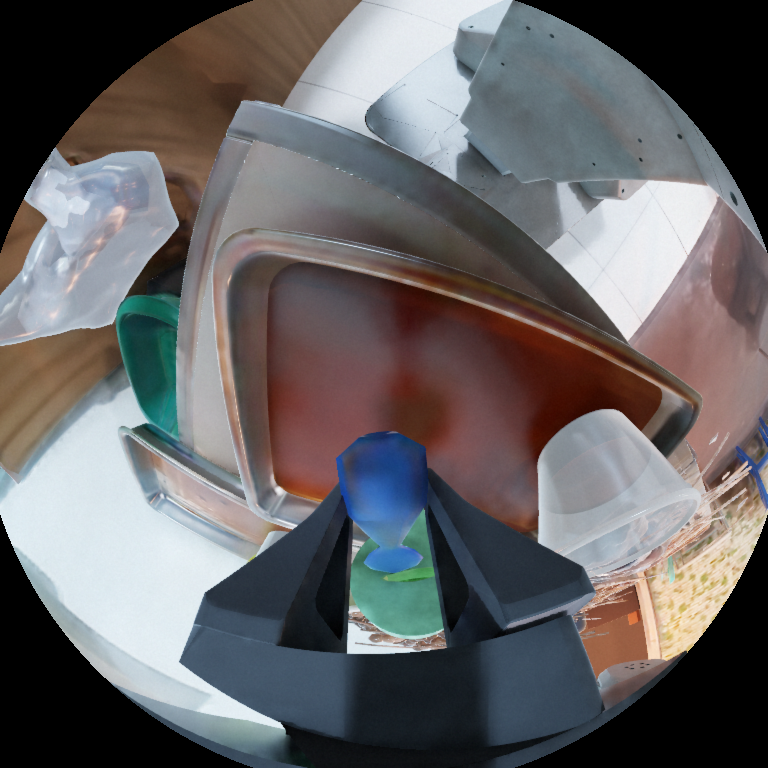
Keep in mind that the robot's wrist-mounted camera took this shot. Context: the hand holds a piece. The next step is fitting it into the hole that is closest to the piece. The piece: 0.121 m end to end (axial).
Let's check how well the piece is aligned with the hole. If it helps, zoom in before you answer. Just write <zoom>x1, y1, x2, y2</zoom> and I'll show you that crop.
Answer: <zoom>300, 430, 460, 590</zoom>
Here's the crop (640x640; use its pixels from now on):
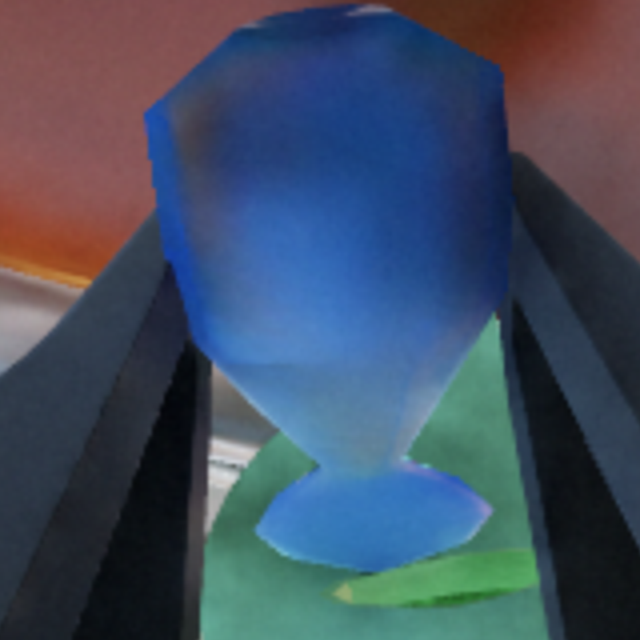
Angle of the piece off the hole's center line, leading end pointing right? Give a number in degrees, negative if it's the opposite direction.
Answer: 0
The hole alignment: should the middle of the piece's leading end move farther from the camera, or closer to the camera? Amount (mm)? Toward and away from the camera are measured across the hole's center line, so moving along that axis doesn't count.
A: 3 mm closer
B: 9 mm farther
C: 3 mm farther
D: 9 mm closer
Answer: A
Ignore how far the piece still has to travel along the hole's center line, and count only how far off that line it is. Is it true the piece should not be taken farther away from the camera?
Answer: Yes
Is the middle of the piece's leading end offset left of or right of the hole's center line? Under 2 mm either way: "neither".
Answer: Left
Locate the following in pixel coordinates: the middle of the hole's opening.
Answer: (456, 580)
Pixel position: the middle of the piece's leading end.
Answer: (379, 562)
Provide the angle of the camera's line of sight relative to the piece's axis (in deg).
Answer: 17
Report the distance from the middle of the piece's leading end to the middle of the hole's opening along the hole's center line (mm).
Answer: 1
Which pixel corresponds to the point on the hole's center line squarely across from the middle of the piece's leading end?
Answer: (456, 578)
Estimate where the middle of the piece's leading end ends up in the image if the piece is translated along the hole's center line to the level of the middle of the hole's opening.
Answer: (379, 564)
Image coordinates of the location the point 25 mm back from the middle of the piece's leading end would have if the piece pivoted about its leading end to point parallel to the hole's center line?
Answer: (372, 512)
